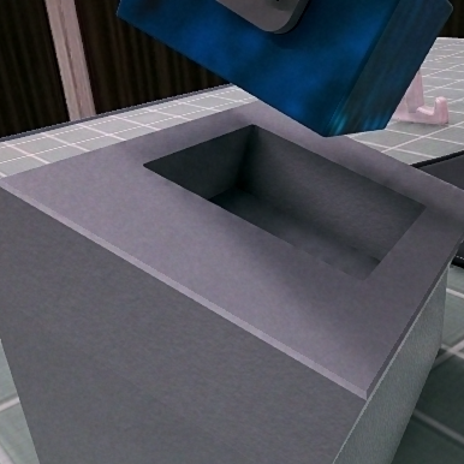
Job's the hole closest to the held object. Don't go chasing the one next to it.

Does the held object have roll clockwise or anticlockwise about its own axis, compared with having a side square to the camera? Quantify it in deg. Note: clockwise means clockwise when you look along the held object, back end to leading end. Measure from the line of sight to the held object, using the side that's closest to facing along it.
Clockwise, 21°
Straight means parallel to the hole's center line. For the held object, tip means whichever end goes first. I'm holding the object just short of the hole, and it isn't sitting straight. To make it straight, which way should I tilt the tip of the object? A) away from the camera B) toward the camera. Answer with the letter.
A
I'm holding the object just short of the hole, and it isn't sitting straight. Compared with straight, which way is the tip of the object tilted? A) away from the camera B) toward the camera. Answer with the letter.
B
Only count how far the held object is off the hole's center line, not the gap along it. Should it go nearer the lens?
Yes
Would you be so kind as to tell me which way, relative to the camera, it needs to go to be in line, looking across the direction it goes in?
Toward the camera
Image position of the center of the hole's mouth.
(297, 187)
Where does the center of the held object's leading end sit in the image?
(264, 78)
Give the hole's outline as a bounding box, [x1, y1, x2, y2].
[140, 123, 427, 282]
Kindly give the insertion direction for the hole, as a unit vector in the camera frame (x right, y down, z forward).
[-0.27, 0.80, 0.54]
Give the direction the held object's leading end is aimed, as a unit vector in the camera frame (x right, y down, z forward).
[-0.42, 0.80, 0.43]
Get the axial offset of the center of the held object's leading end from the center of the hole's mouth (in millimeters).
22.4 mm
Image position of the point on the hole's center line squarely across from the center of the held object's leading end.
(325, 112)
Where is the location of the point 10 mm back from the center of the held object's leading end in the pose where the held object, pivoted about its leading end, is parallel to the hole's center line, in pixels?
(275, 42)
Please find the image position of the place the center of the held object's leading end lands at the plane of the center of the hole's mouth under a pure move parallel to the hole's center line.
(242, 151)
